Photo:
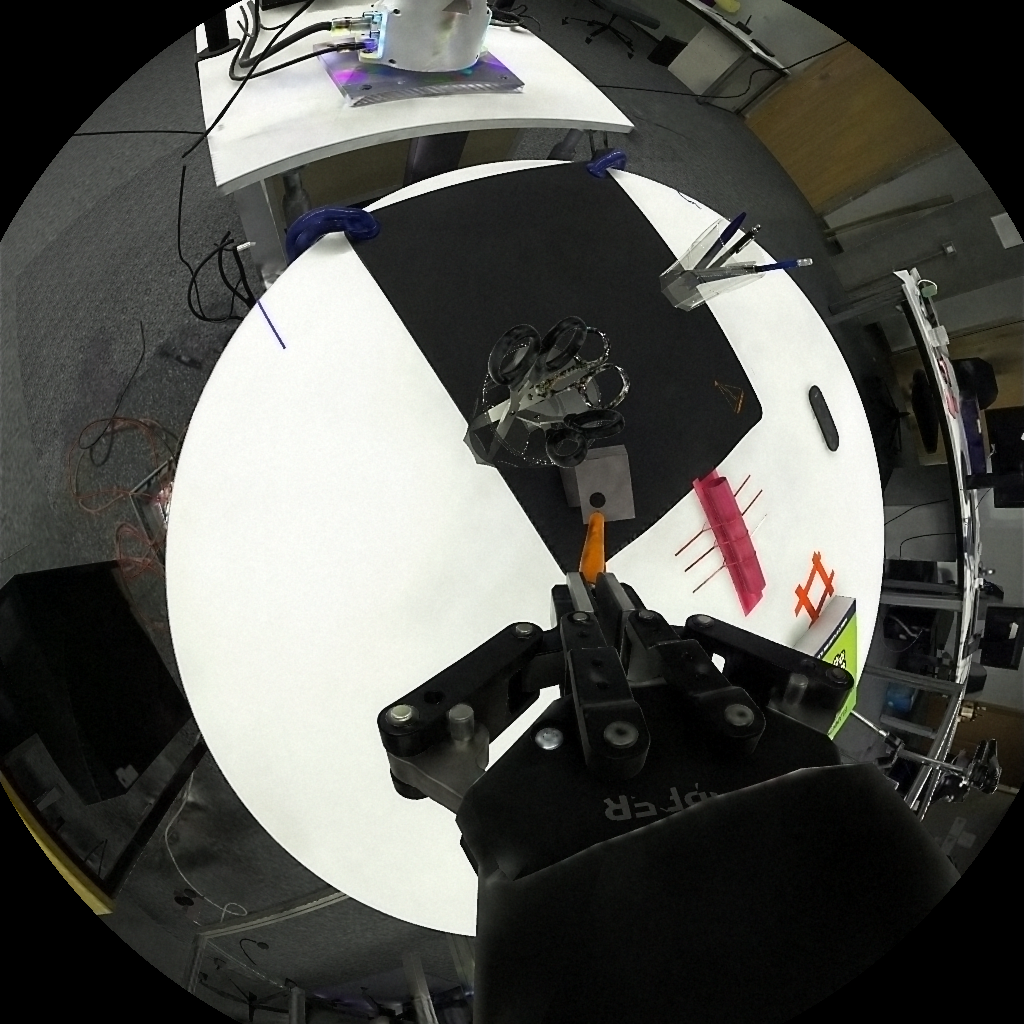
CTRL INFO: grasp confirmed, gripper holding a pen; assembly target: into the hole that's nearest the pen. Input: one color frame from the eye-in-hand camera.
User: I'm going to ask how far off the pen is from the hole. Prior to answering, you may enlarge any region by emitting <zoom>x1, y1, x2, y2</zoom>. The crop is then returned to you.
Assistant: <zoom>540, 460, 640, 560</zoom>
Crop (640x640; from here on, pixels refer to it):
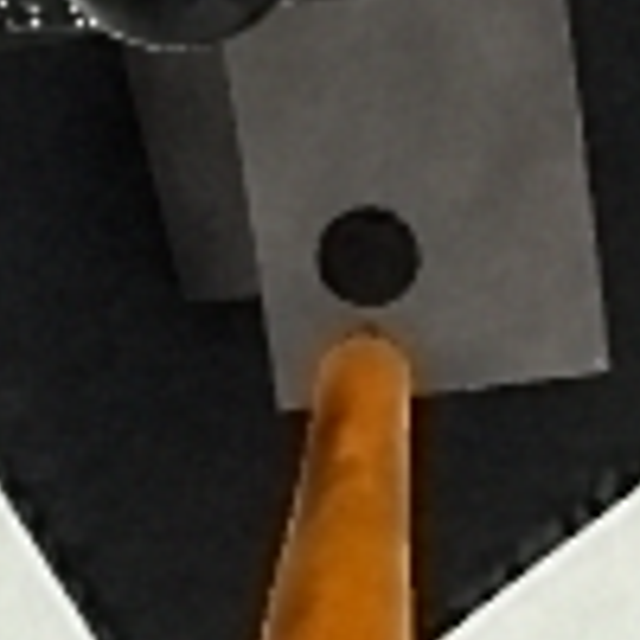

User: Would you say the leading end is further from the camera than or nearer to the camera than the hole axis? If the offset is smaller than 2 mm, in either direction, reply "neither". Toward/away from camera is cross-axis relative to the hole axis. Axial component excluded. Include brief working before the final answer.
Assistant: Leading end at (369, 329), hole at (368, 257)
Gap along the axis ≈ 1.8 mm
Pushed straight in, it lands at (369, 325)
Its miss has a component of 67.4 px further from the camera
Scale that way ≈ 8.53 px/mm
Offset = 67.4 / 8.53 = 7.9 mm
Answer: further

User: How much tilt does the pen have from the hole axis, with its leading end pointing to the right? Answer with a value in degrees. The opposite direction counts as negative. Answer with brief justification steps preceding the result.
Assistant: Leading end at (369, 329)
50 mm back along its center line: (355, 484)
If it were straight, that would be at (359, 489)
The difference has a component of 3.8 px to the left
At about 10.59 px/mm, that's 3.8 / 10.59 = 0.4 mm
Its back end leans asin(0.4 / 50) = 0° that way
Answer: 0
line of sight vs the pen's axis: 17 degrees
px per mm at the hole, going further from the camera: 8.6
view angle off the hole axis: 16 degrees
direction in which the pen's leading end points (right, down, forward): [0.23, -0.29, 0.93]
